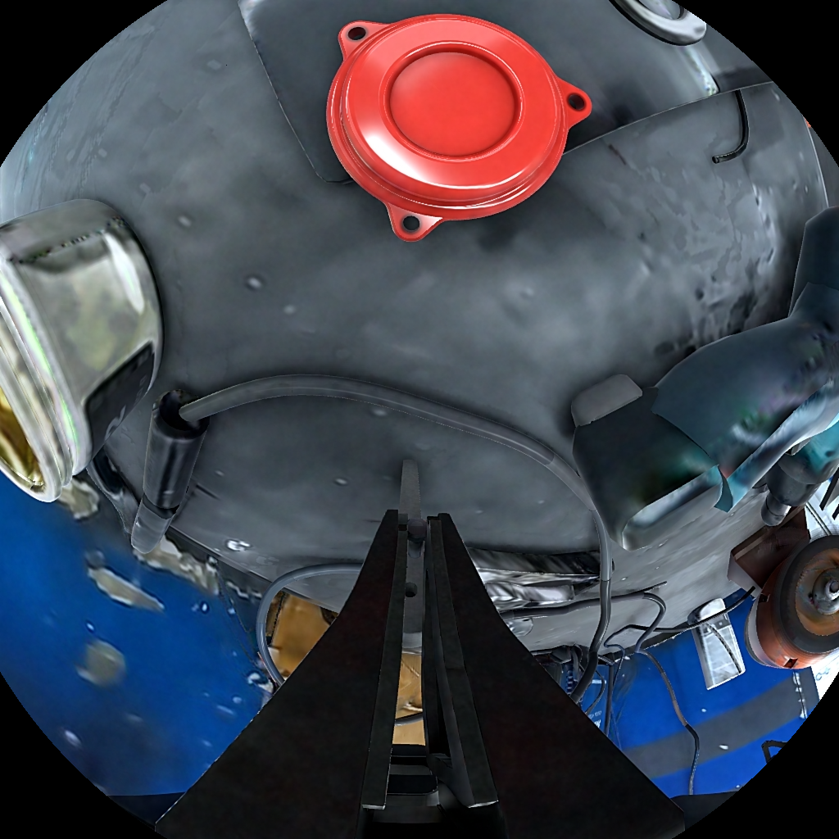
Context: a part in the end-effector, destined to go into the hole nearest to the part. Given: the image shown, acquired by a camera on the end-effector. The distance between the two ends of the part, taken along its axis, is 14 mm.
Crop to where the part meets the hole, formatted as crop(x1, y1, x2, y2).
crop(350, 480, 490, 620)
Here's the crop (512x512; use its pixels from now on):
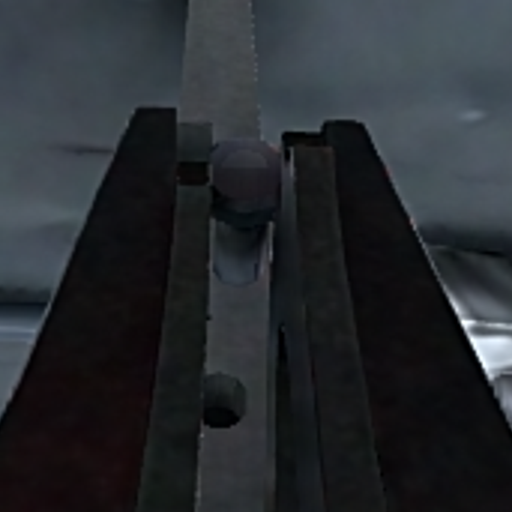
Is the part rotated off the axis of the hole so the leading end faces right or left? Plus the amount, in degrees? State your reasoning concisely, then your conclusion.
Leading end at [237, 268]
10 mm back along its center line: [242, 193]
If it were straight, that would be at [243, 200]
The difference has a component of 1.8 px left
At about 14.37 px/mm, that's 1.8 / 14.37 = 0.1 mm
Its back end leans asin(0.1 / 10) = 1° that way, so its leading end points right
Final answer: Right, 1°
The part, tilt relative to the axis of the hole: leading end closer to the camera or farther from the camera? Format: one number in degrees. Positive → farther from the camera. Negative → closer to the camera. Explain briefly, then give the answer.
Leading end at [237, 268]
10 mm back along its center line: [242, 193]
If it were straight, that would be at [243, 200]
The difference has a component of 7.0 px farther from the camera
At about 11.89 px/mm, that's 7.0 / 11.89 = 0.6 mm
Its back end leans asin(0.6 / 10) = 3° that way, so its leading end points closer to the camera
Final answer: -3
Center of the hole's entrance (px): [218, 400]
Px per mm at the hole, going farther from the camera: 9.5
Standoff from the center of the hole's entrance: 26.0 mm
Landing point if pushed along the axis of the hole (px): [226, 399]
